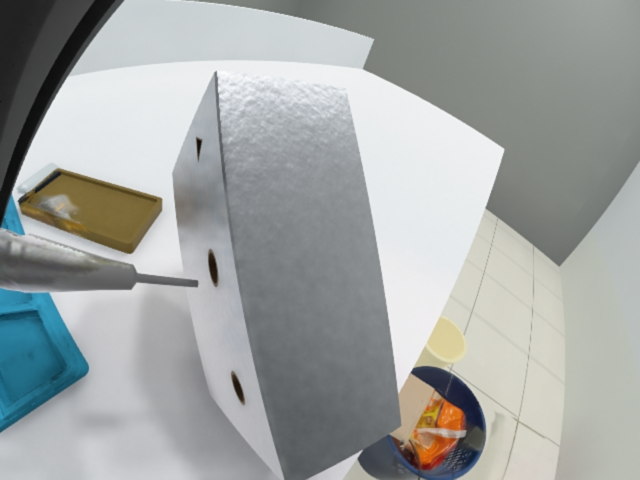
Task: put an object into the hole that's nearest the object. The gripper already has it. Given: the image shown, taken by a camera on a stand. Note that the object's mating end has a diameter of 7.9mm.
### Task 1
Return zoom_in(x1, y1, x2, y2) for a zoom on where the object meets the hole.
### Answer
zoom_in(110, 160, 290, 340)
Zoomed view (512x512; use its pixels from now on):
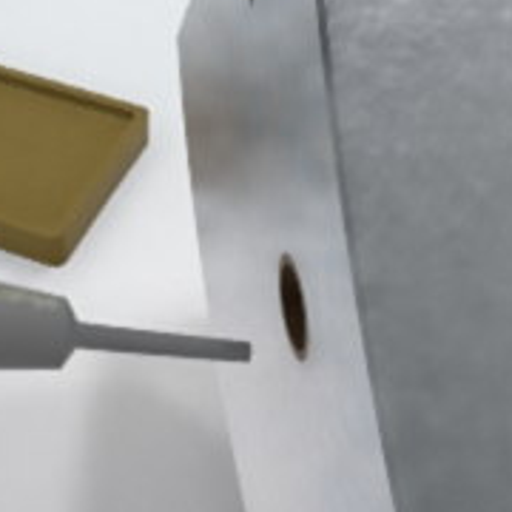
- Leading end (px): x=248, y=352
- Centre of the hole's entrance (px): x=292, y=307
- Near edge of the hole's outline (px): x=303, y=304
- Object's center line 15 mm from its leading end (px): x=94, y=336
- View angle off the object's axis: 72°
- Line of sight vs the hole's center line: 77°
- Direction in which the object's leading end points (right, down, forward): [0.77, 0.14, 0.63]
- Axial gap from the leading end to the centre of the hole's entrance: 5 mm
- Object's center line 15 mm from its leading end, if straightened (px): x=94, y=377
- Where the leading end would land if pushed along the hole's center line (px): x=297, y=344
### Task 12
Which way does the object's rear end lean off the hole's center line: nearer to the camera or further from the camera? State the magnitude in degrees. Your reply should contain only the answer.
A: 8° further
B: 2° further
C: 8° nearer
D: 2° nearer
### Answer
C
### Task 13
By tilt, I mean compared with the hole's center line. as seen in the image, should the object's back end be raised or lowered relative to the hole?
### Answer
it should be lowered.
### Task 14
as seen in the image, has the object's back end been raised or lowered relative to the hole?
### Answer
it's been raised.
